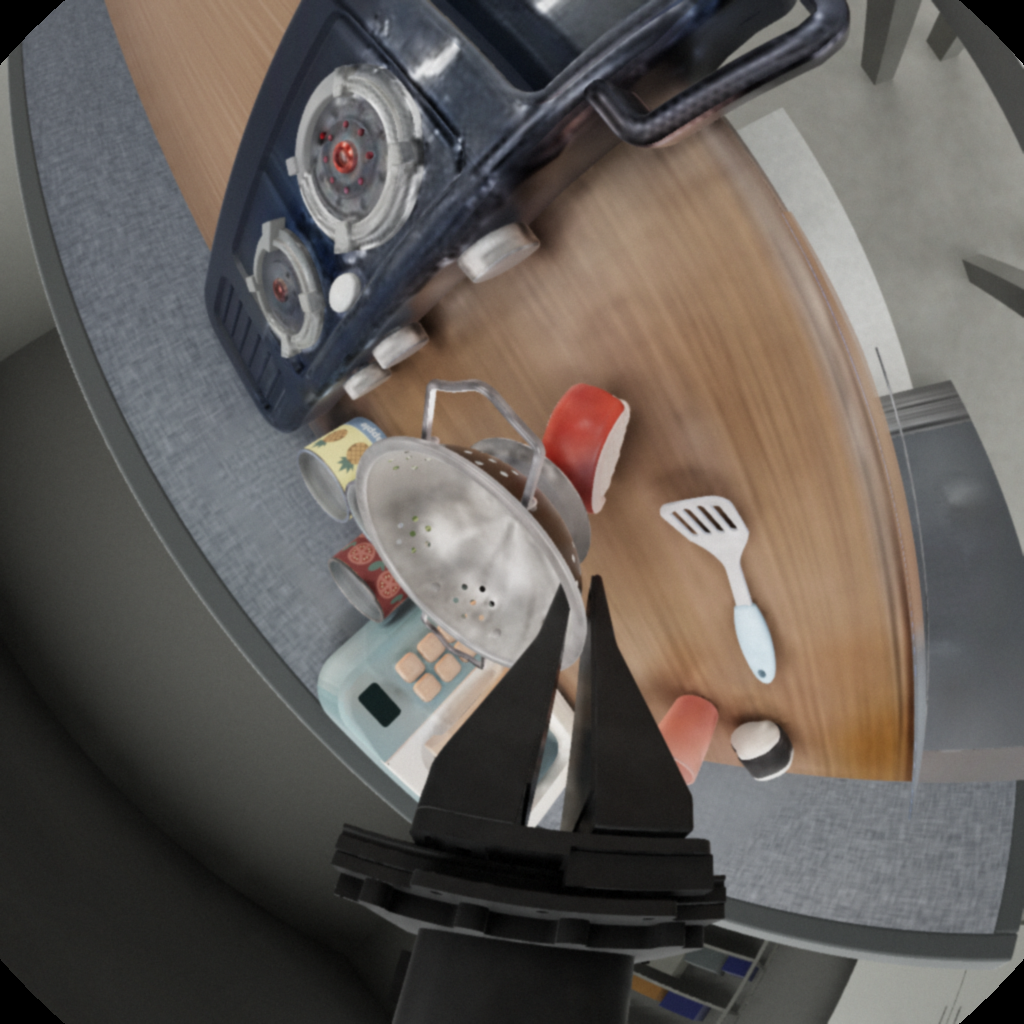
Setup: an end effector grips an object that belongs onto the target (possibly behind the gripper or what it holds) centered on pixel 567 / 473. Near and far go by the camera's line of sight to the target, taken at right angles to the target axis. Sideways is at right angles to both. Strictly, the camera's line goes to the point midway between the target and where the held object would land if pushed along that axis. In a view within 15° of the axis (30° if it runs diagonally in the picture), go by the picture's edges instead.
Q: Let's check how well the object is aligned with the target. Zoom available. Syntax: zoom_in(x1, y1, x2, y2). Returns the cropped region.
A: zoom_in(380, 400, 600, 620)
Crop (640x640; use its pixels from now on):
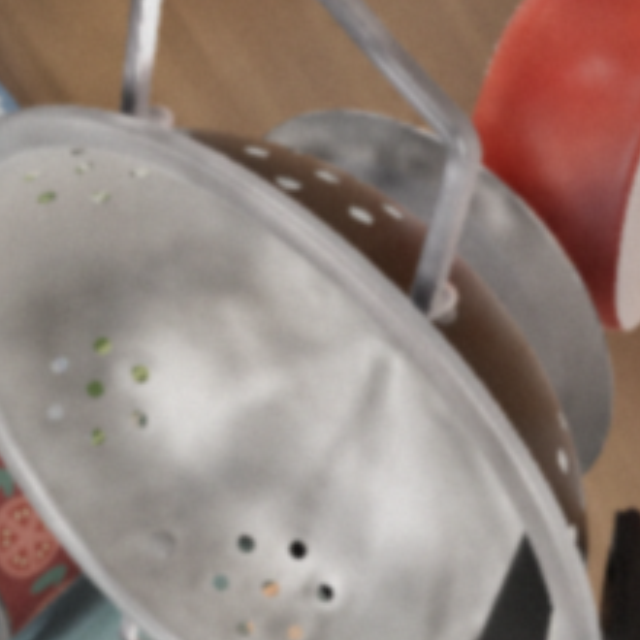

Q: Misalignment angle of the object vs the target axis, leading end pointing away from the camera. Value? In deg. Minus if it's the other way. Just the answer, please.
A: 0.0

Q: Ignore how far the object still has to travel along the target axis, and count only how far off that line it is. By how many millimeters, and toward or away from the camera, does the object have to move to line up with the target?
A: 4.6 mm toward the camera.

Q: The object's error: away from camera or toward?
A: Away from the camera.
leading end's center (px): (411, 317)
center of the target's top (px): (545, 214)
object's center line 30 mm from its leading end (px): (264, 457)
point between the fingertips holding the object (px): (587, 543)
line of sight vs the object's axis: 52.4°
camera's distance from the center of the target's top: 19.0 cm
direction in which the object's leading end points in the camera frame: [0.59, -0.55, 0.59]
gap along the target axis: 26.0 mm
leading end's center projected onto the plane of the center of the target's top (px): (517, 217)
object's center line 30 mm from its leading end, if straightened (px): (263, 457)
